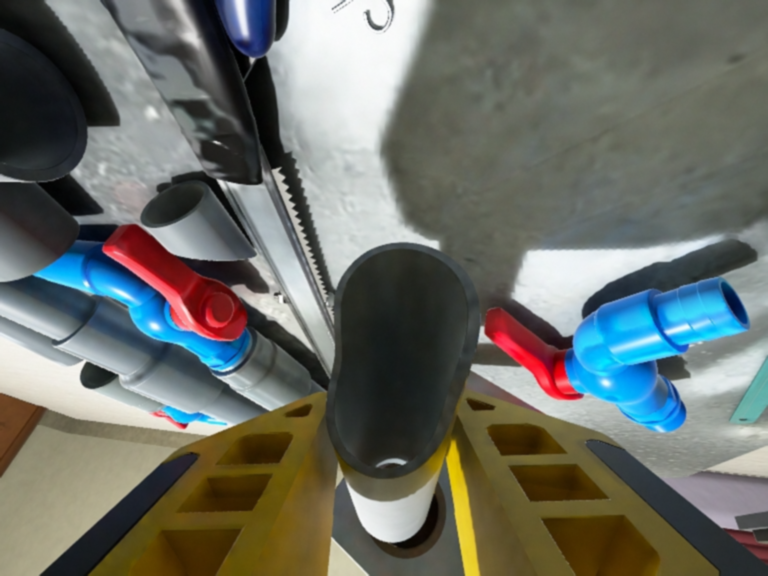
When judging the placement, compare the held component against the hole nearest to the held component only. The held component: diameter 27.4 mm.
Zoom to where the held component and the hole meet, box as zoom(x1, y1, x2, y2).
zoom(230, 326, 480, 576)
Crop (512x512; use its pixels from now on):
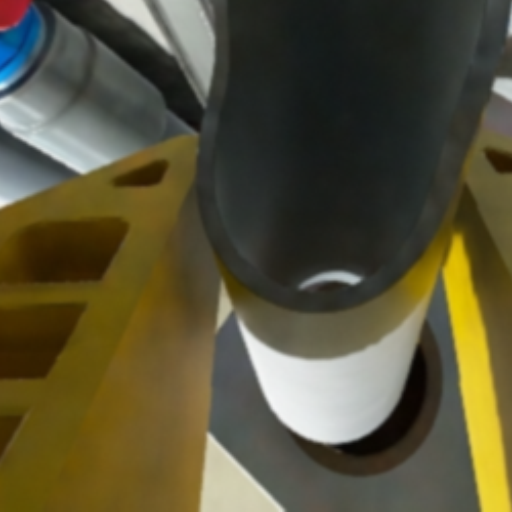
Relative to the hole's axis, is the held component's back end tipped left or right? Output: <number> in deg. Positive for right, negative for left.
7
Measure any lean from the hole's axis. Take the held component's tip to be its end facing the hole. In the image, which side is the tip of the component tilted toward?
Left
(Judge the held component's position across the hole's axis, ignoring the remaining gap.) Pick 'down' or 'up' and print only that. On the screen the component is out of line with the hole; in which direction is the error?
up
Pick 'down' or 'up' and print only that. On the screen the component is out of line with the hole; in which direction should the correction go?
down
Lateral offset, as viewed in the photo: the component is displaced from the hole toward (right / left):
Left
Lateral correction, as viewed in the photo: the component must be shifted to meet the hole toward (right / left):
Right
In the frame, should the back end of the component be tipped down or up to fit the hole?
down
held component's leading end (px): (332, 351)
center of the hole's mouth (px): (356, 370)
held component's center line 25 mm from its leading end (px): (331, 310)
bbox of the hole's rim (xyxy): [289, 293, 426, 455]
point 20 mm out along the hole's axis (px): (346, 358)
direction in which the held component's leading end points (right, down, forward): [0.02, 0.69, 0.73]
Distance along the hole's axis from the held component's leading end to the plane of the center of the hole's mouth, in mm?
Hard to tell when looking along the axis: roughly 9 to 27 mm. A side view would help.
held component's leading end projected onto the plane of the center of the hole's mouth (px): (344, 363)
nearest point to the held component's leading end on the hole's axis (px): (345, 358)
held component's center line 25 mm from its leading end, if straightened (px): (312, 331)
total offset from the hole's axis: 2.7 mm
